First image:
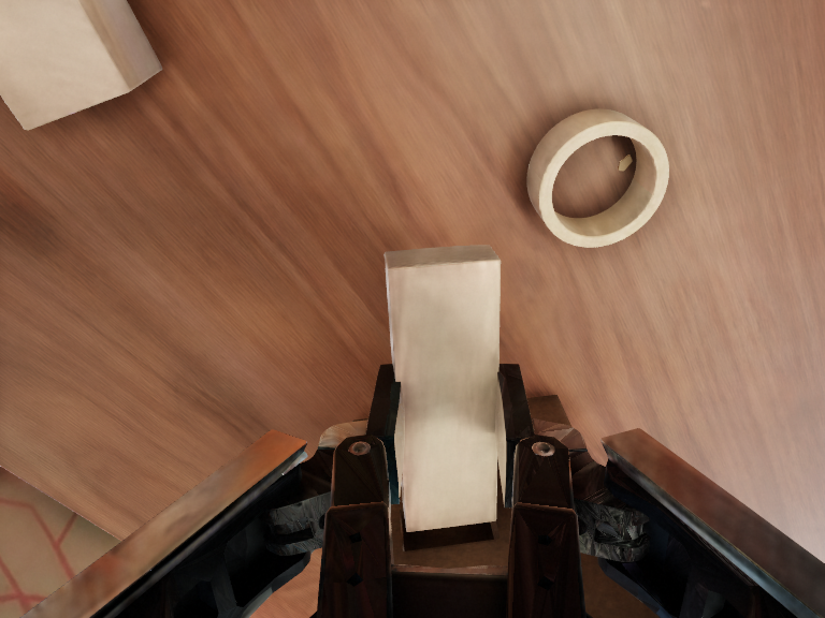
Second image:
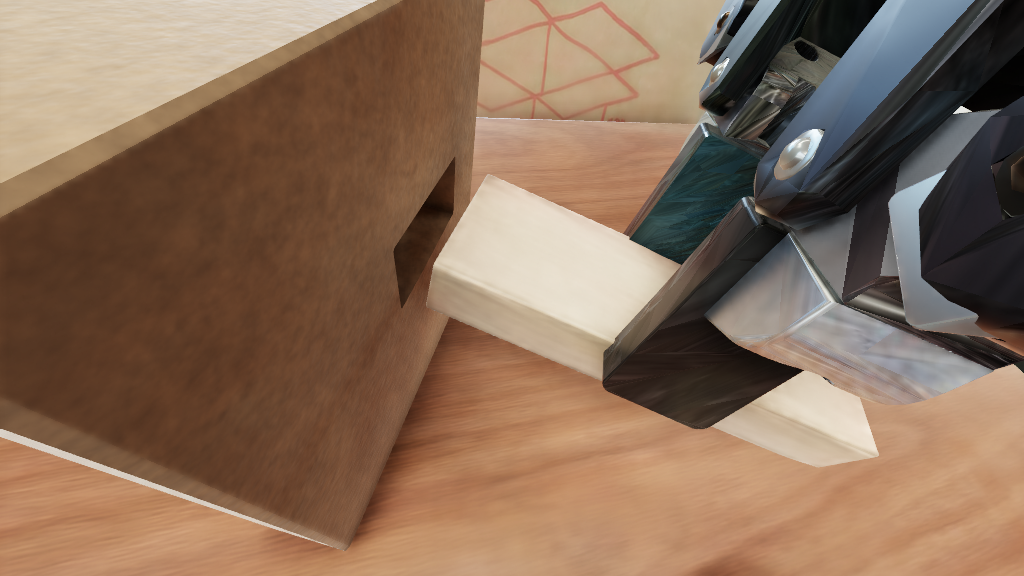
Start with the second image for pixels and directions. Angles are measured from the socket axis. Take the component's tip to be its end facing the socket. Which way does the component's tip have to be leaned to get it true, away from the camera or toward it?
Away
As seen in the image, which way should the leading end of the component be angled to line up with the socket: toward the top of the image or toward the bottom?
bottom
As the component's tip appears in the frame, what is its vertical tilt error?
Tip tilted up
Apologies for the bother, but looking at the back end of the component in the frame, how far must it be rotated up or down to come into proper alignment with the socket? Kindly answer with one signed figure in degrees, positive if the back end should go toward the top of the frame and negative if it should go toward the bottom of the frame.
+8°
